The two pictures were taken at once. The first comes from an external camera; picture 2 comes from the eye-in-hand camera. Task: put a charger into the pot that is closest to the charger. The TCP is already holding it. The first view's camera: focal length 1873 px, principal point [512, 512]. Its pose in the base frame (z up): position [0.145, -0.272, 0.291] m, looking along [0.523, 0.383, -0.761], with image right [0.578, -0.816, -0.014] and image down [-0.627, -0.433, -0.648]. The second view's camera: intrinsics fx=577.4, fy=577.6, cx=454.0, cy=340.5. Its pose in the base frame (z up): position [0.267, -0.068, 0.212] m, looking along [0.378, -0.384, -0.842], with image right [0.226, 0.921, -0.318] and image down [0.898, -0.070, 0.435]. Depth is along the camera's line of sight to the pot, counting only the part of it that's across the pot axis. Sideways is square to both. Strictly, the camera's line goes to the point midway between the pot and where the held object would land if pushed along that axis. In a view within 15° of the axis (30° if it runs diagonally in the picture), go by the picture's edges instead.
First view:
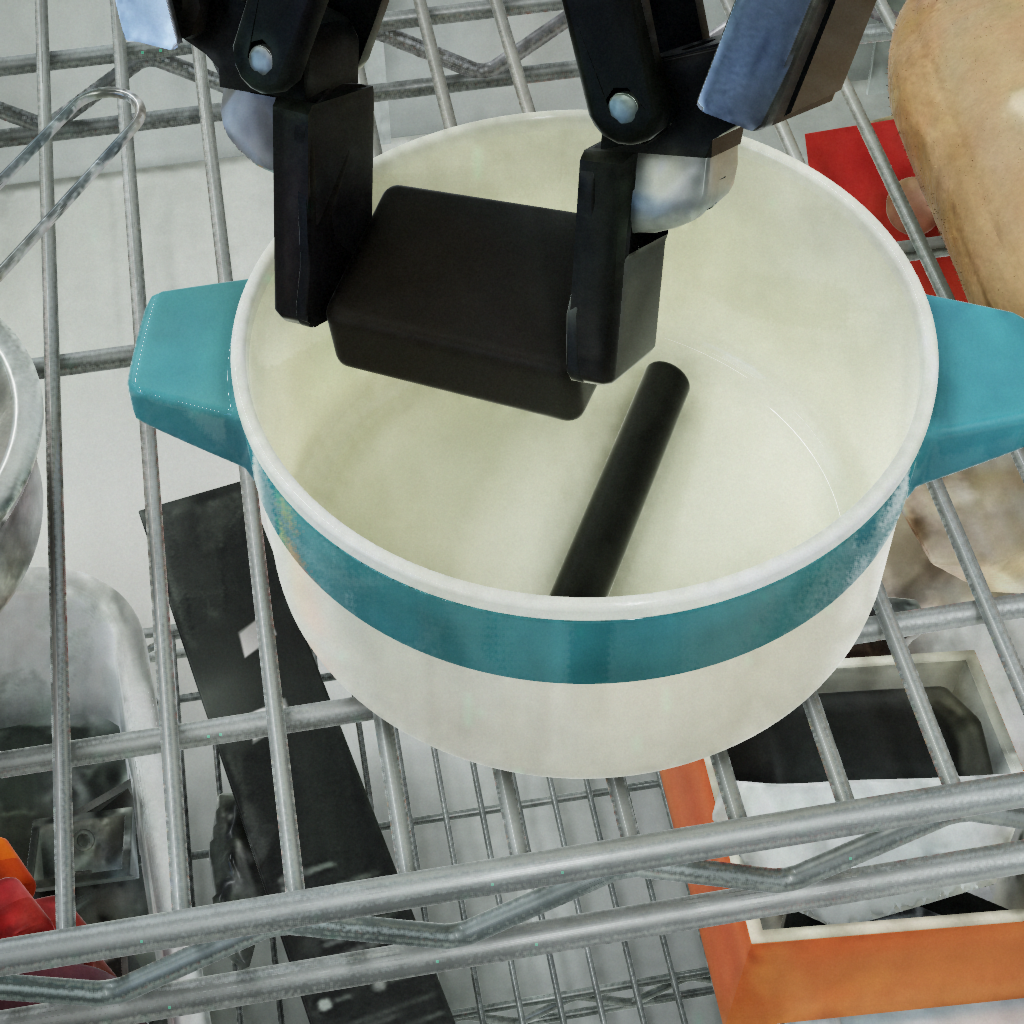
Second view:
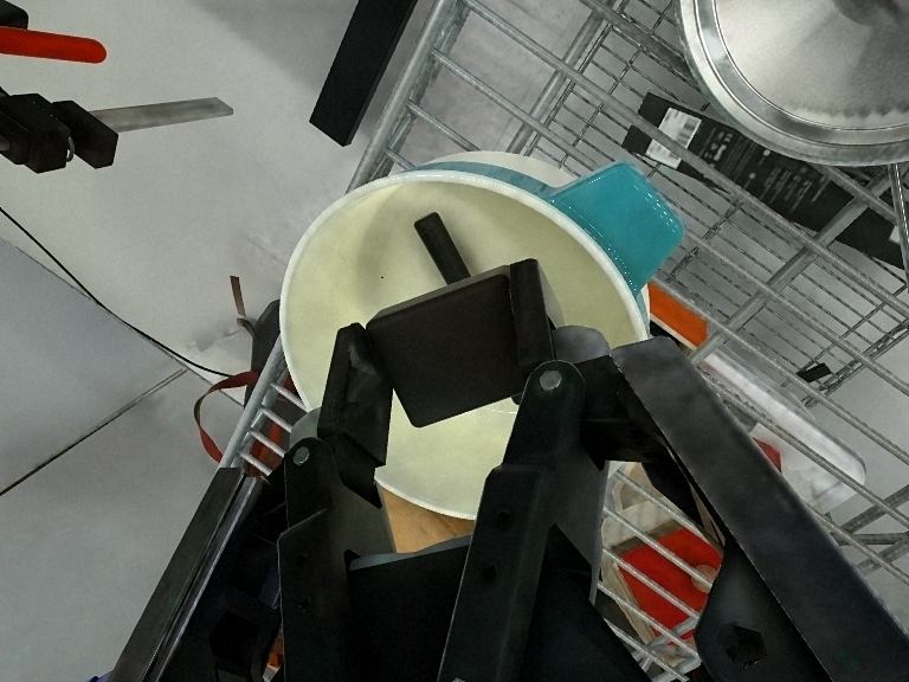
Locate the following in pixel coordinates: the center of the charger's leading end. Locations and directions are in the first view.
[487, 326]
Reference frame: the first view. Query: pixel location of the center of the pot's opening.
[585, 328]
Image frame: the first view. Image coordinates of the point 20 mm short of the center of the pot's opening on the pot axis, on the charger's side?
[587, 242]
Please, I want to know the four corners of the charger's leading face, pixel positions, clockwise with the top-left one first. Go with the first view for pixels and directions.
[405, 234], [650, 283], [579, 428], [323, 369]
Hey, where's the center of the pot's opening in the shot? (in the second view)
[446, 370]
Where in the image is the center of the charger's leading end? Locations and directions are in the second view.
[467, 337]
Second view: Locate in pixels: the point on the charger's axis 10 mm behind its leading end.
[458, 350]
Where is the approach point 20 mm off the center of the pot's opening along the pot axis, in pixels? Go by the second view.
[424, 403]
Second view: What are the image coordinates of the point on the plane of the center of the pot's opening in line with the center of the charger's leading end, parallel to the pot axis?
[472, 331]
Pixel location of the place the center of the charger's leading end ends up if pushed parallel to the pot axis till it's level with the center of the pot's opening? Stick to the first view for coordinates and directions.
[488, 344]
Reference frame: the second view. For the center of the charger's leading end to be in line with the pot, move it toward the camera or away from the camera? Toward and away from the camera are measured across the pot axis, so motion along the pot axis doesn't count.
Away
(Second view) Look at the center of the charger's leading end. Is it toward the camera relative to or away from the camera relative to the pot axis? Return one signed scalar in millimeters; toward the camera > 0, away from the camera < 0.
17.5
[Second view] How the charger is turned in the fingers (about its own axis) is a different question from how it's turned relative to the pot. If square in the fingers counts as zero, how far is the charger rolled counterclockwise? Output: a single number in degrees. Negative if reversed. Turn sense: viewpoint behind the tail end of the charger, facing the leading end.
1
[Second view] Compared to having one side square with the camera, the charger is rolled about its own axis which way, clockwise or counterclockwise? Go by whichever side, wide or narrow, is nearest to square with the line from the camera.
Clockwise
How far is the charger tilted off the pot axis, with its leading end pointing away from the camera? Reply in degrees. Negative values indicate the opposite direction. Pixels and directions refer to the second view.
5
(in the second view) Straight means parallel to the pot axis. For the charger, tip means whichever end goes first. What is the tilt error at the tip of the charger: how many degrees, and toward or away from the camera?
5° away from the camera
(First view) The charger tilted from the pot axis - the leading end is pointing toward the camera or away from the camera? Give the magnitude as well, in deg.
1° away
